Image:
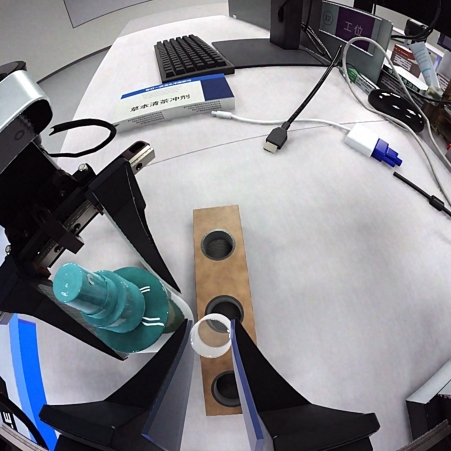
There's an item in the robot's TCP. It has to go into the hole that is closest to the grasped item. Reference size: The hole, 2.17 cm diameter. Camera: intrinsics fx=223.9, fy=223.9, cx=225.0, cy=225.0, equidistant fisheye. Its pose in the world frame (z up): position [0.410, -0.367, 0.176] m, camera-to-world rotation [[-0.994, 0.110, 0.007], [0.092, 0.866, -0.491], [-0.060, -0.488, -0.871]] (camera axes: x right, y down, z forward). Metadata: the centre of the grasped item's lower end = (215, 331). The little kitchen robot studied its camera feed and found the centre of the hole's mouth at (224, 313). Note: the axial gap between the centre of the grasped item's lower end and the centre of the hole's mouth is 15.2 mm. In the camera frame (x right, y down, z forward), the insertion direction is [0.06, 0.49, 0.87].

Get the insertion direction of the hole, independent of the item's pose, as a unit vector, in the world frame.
[0.00, 0.00, -1.00]

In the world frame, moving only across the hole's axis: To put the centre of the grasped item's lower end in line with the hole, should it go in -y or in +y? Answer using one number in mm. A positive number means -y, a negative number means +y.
11.4

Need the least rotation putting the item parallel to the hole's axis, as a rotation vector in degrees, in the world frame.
[10, 0, 0]

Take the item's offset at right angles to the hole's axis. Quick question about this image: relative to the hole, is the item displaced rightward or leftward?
It's displaced leftward.

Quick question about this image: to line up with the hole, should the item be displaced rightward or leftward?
It should be displaced rightward.

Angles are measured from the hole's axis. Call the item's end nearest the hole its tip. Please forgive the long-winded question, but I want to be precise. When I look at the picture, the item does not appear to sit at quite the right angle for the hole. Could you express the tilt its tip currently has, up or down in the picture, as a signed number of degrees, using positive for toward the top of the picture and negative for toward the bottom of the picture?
+10°

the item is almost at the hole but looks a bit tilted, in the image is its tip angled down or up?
its tip is angled up.

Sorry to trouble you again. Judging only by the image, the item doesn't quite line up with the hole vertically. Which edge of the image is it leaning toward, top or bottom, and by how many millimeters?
Bottom, 11.9 mm

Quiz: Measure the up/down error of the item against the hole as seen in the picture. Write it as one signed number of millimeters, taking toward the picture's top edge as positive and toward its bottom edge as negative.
-11.9 mm

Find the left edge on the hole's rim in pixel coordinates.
(207, 313)

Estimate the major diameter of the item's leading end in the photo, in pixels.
37 px

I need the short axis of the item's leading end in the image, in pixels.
35 px

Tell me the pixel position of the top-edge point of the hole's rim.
(224, 297)

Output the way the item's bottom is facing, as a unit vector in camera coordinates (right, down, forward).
[0.04, 0.33, 0.94]

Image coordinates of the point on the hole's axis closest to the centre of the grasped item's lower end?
(222, 310)

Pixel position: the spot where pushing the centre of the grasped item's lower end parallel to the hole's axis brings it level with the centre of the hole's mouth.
(217, 332)

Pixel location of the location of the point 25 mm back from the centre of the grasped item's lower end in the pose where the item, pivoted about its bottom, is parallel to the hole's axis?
(209, 329)
